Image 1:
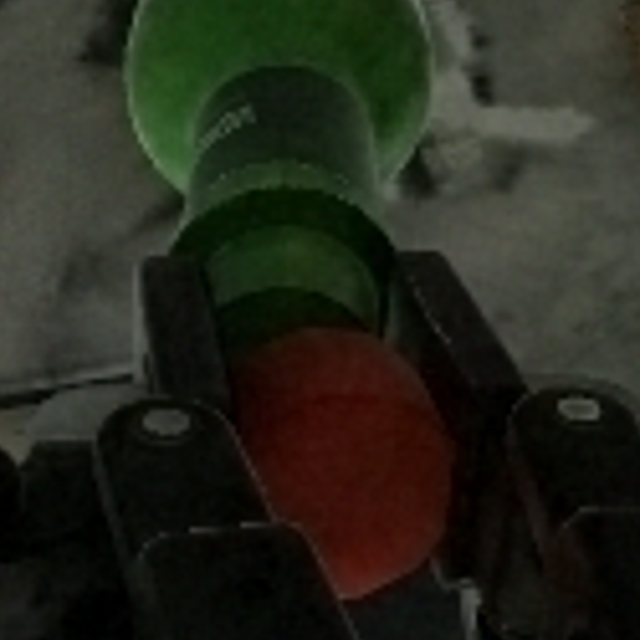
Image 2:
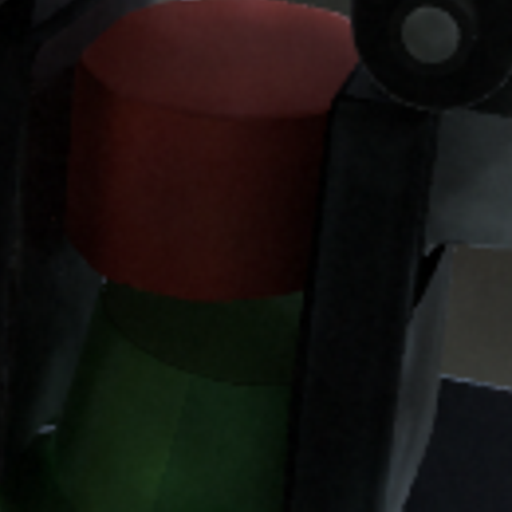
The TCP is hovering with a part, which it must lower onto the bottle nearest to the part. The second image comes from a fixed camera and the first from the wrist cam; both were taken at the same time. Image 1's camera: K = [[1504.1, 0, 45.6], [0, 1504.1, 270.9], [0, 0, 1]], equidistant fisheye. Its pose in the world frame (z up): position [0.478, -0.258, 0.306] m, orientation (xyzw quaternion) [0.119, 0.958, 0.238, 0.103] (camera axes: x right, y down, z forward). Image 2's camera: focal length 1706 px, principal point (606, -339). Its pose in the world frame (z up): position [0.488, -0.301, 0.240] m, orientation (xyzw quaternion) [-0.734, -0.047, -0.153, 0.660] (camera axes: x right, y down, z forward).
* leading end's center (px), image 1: (315, 429)
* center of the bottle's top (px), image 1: (282, 373)
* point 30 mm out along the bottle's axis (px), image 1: (279, 558)
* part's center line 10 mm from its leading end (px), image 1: (333, 478)
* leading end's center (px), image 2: (222, 222)
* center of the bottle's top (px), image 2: (234, 309)
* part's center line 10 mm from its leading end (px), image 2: (232, 104)
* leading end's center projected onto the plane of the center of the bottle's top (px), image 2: (208, 272)
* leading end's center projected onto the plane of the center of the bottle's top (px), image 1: (315, 406)

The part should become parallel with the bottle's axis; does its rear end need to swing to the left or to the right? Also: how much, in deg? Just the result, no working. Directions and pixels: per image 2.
right, 10 degrees

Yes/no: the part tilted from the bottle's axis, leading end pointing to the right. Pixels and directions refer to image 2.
yes

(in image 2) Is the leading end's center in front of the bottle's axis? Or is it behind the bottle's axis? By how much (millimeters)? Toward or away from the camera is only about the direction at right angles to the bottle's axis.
behind, 4.6 mm

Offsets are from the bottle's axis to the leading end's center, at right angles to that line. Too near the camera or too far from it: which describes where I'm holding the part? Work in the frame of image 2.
Too far from it.

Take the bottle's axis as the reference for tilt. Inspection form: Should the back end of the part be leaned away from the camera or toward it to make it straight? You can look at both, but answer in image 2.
The back end should be leaned 4° away from the camera.

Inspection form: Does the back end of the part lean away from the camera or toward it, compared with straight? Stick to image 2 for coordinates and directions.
The back end leans 4° toward the camera.

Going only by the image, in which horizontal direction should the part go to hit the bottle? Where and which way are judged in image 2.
Rightward

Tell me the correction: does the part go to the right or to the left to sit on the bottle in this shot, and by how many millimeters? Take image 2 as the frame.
To the right, 2.8 millimeters

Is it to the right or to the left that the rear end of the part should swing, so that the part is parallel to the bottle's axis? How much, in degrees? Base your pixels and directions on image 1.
left, 10 degrees

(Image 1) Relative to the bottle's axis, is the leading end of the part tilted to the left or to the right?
left

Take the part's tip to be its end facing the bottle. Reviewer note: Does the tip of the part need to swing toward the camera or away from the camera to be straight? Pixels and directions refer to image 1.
The tip needs to swing 6° toward the camera.

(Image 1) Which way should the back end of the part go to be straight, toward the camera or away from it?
Away from the camera, by 6°.
